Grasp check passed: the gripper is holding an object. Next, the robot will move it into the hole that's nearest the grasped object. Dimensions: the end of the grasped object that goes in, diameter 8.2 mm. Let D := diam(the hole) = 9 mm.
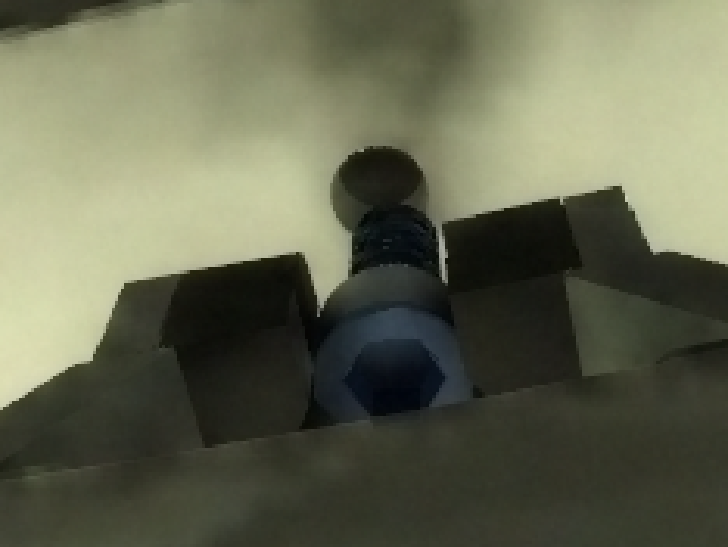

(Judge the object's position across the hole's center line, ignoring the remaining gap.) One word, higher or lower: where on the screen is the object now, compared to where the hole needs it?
lower
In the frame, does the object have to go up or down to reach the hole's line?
It has to go up in the frame.
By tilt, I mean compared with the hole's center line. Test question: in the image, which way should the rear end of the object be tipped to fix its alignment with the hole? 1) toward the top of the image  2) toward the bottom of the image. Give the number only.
1
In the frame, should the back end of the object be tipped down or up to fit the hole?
up
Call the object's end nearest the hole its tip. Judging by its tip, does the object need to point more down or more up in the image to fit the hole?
down
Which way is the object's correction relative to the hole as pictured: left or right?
Left
